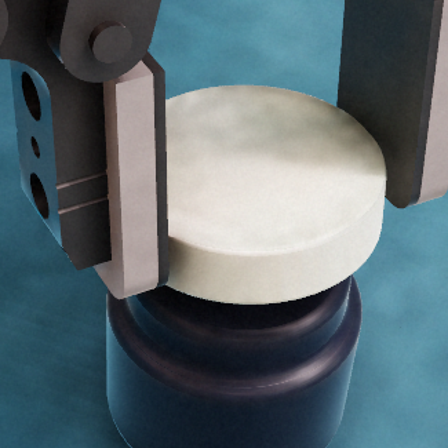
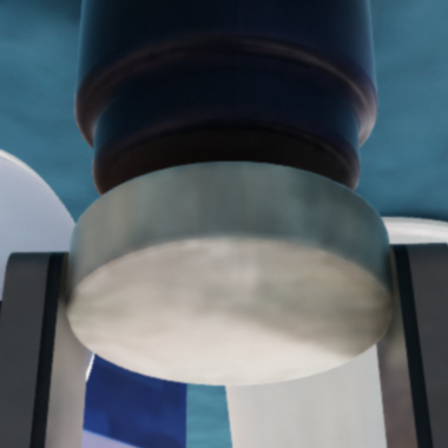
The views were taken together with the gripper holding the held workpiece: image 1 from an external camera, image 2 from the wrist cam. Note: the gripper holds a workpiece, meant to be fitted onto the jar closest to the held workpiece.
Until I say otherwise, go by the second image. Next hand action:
Tilt the workpiece's tail end 7° further from the camera, pivoting on its leading end. Then push it straight on.
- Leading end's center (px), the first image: (247,216)
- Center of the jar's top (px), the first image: (240,253)
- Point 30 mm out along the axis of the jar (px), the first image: (255,105)
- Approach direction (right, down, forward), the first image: [-0.10, 0.68, 0.73]
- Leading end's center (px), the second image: (228,250)
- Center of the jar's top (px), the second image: (225,190)
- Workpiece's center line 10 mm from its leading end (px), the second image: (229,321)
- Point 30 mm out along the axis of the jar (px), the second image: (226,417)
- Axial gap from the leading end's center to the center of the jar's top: 8.3 mm
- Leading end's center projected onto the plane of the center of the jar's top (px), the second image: (228,191)
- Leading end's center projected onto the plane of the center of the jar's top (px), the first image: (243,254)
